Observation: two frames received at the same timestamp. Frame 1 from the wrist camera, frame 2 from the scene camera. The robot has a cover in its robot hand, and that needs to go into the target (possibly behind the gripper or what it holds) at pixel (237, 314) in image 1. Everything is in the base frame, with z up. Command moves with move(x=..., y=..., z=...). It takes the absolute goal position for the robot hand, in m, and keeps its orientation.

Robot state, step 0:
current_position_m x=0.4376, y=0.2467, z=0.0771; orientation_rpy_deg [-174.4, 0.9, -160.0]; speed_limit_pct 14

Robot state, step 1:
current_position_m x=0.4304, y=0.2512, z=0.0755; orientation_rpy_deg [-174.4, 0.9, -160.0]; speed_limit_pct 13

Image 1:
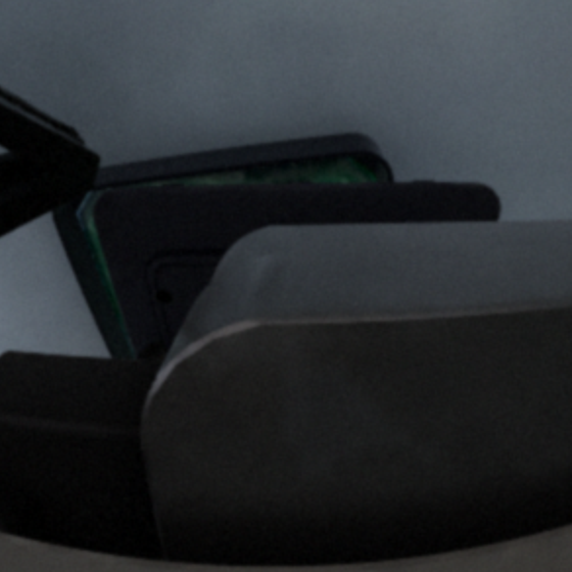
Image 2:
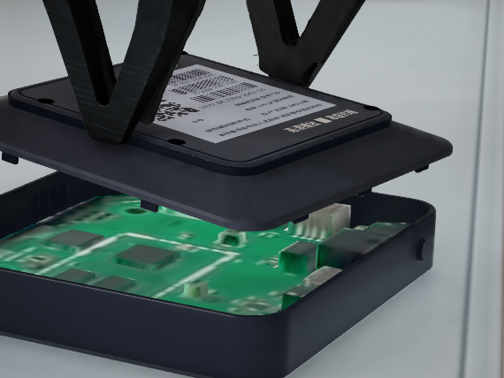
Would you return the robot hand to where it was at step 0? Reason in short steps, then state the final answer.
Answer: Now at x=0.4304, y=0.2512, z=0.0755
Move by x=0.0072, y=-0.0045, z=0.0016
x: 0.4304 + 0.0072 = 0.4376
y: 0.2512 - 0.0045 = 0.2467
z: 0.0755 + 0.0016 = 0.0771
=> move(x=0.4376, y=0.2467, z=0.0771)

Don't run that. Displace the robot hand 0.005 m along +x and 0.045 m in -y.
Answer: move(x=0.4354, y=0.2062, z=0.0755)

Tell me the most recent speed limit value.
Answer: 13%
